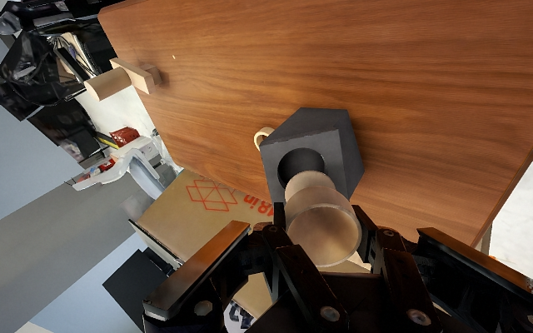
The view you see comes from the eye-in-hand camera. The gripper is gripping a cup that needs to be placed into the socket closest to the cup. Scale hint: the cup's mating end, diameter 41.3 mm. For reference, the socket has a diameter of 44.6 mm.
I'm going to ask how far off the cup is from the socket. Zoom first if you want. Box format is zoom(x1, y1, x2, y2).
zoom(230, 90, 400, 260)
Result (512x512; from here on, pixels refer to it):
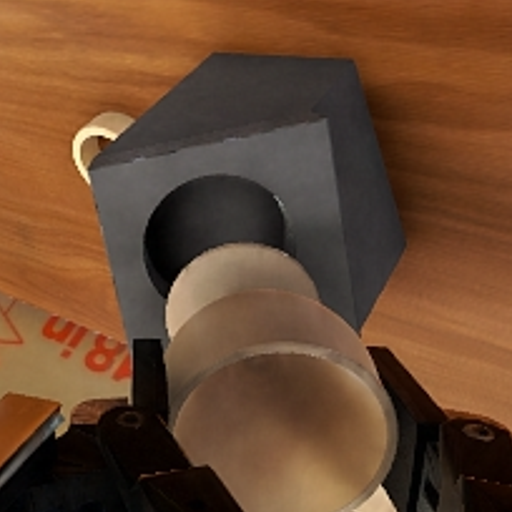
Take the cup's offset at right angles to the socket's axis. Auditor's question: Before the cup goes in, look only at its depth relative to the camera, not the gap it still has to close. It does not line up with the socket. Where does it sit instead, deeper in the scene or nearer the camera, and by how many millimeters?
Deeper in the scene, 14 mm
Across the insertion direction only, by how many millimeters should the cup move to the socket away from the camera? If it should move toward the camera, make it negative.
-14 mm
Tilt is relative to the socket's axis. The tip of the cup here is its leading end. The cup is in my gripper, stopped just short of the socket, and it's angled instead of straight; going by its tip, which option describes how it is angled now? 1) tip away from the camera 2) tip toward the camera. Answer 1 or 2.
2
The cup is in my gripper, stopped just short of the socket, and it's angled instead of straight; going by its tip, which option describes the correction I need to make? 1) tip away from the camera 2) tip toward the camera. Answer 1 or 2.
1
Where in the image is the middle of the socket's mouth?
[219, 249]
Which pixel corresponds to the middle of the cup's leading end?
[241, 310]
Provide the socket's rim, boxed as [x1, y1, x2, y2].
[143, 174, 296, 320]
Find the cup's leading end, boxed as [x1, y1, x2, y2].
[166, 241, 316, 373]
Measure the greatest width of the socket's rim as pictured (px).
154 px
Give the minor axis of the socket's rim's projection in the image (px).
146 px
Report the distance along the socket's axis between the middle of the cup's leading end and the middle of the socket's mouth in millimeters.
Hard to tell at this size: roughly 2 to 24 mm. A closer look would help.
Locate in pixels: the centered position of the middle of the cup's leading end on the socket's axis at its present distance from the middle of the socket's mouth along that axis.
[224, 264]
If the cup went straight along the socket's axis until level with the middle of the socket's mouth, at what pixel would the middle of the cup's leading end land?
[234, 291]
